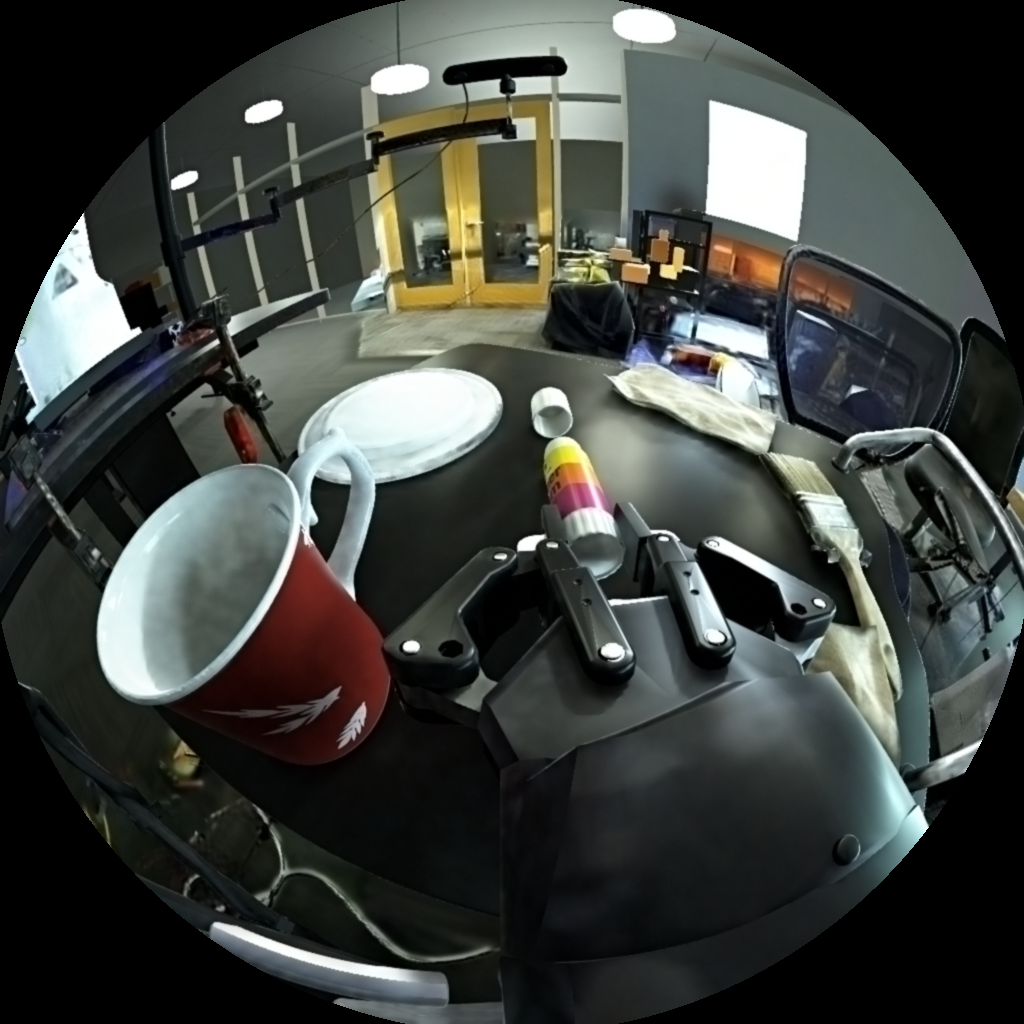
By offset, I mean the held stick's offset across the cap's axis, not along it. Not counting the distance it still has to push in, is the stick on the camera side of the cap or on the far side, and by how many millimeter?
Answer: On the far side, 3.3 mm.

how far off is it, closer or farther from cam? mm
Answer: farther, 3.3 mm

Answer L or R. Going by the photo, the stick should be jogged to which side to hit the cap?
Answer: L

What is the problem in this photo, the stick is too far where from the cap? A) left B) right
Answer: B

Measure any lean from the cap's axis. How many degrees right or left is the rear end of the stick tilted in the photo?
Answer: 3° right.

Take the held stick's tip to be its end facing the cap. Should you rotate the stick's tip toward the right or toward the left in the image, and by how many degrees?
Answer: Toward the right, 3°

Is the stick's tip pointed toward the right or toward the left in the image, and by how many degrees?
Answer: Toward the left, 3°

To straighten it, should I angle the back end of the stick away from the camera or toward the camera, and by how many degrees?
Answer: Away from the camera, 10 degrees
